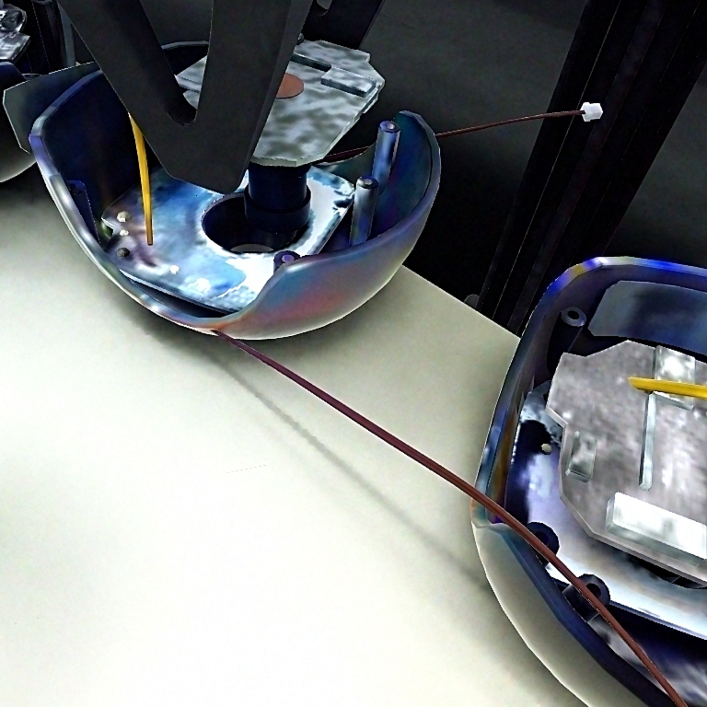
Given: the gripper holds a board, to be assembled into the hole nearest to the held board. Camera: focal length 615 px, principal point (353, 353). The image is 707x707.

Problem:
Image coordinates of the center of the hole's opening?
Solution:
(251, 220)
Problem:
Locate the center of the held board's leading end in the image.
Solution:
(277, 214)
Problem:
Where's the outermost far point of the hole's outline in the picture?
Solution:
(251, 191)
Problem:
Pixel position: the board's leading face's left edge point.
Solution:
(244, 213)
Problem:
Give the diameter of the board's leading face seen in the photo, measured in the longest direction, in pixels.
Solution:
65 px
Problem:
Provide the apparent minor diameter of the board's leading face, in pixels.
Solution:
40 px
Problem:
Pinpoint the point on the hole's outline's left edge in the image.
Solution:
(201, 219)
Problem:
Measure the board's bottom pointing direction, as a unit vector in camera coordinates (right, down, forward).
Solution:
[-0.09, 0.64, 0.77]
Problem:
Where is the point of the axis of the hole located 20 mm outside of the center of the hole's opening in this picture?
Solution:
(249, 148)
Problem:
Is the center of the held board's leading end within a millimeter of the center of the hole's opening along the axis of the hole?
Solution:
Yes
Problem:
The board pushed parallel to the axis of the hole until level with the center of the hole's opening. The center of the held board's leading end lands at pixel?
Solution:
(277, 215)
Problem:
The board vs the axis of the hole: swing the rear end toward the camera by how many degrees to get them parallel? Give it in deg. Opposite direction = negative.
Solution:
-1
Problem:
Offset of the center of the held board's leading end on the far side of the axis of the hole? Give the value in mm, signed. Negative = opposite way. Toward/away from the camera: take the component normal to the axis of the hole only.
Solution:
+3
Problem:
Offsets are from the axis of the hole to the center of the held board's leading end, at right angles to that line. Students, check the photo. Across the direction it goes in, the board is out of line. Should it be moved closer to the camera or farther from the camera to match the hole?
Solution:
Closer
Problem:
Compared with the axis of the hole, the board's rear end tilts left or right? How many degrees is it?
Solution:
Left, 1 degree
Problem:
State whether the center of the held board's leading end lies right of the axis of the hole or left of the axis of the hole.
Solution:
Right
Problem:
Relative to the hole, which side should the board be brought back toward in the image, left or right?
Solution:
Left
